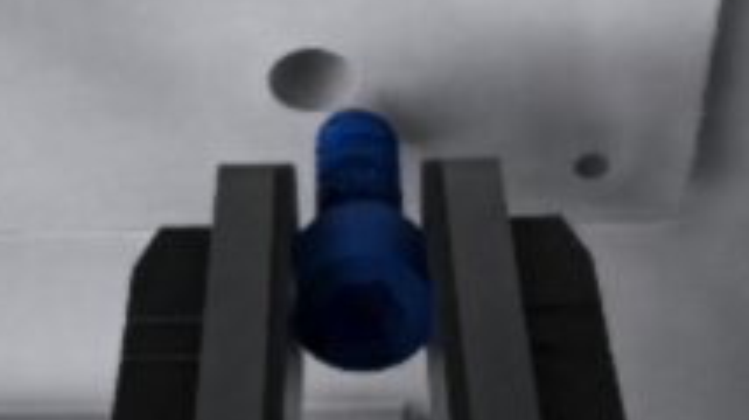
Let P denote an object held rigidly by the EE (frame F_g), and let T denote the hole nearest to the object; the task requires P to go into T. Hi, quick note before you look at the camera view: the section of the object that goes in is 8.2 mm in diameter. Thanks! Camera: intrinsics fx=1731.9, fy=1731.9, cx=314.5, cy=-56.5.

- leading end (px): (356, 141)
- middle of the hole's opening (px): (313, 81)
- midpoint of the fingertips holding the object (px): (362, 290)
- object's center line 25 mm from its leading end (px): (362, 292)
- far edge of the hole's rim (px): (314, 112)
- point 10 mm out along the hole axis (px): (313, 155)
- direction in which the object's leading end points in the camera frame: [0.00, -0.43, 0.90]
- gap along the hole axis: 4.4 mm
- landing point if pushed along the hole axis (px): (356, 110)
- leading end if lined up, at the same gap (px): (313, 113)
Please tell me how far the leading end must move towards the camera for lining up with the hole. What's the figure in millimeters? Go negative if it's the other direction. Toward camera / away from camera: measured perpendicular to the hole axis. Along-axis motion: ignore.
4.2
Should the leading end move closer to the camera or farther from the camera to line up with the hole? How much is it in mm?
closer, 4.2 mm
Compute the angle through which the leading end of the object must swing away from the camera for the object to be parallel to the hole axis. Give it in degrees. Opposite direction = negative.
-15
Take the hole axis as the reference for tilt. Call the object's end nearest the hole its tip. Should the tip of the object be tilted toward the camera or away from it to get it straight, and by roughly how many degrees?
Toward the camera, 15°
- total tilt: 15°
